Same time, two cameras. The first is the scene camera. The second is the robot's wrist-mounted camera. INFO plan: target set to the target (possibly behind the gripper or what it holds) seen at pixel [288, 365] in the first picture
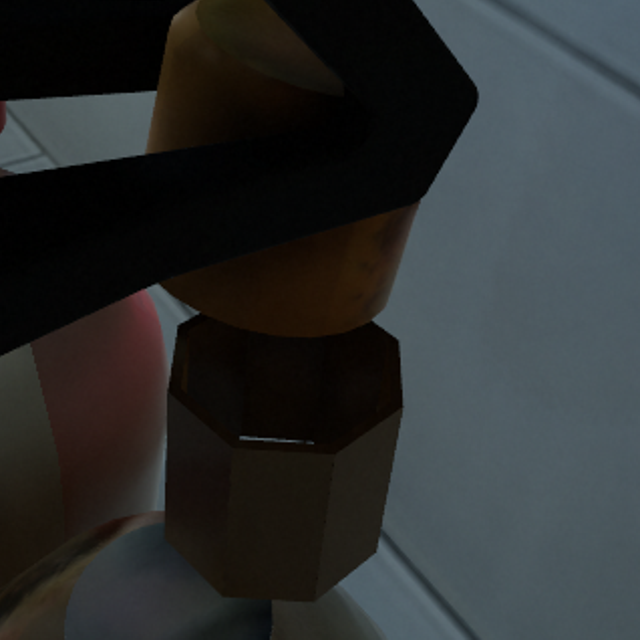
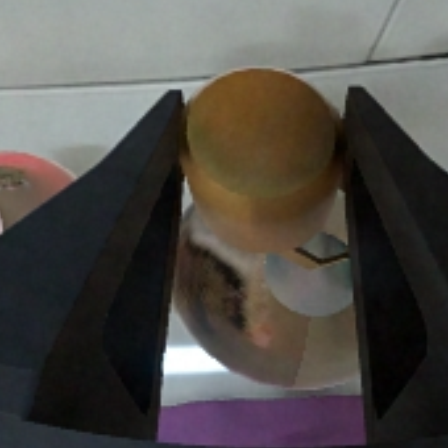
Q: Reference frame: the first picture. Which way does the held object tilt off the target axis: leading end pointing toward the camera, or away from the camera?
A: toward

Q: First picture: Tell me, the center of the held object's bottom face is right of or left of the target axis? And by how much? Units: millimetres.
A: 4.0 mm left

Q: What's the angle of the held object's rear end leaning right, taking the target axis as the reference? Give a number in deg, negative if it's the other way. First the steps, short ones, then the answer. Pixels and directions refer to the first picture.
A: Leading end at x=264, y=251
20 mm back along its center line: x=305, y=110
If it were straight, that would be at x=275, y=114
The difference has a component of 28.9 px right
At about 8.68 px/mm, that's 28.9 / 8.68 = 3.3 mm
Its rear end leans asin(3.3 / 20) = 9° that way, so its leading end points left
So: 9

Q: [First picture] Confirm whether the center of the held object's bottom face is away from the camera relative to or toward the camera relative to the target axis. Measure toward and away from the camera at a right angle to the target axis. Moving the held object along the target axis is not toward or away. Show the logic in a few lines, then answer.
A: The first picture: leading end at x=264, y=251, target at x=288, y=365
The second picture: leading end at x=264, y=186, target at x=327, y=207
Let g be the gap along the axis, d the offset away from the first picture's camera, and s the offset to the right in the first picture
s ≈ -4.0 mm
In the first picture it looks 13.7 mm out along the axis: 0.72 g + 0.69 d + 0.01 s = 13.7
In the second picture it looks -14.2 mm across the axis (right is positive): -0.97 d - 0.23 s = -14.2
Solving: g = 4.1 mm, d = 15.6 mm
So: away

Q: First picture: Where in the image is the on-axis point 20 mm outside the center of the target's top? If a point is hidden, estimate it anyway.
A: x=302, y=228

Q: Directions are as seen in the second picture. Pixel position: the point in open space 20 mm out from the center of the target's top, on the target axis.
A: x=341, y=192

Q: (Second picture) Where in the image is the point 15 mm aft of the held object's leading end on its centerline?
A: x=266, y=159

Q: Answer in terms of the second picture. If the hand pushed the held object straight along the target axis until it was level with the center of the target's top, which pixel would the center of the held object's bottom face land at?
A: x=263, y=189

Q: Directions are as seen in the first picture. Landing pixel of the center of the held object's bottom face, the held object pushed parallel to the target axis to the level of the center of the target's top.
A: x=262, y=276

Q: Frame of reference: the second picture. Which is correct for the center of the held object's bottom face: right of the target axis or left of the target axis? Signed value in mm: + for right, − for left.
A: -15.5

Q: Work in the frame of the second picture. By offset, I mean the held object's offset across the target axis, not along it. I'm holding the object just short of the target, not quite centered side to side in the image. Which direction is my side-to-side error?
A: Leftward.
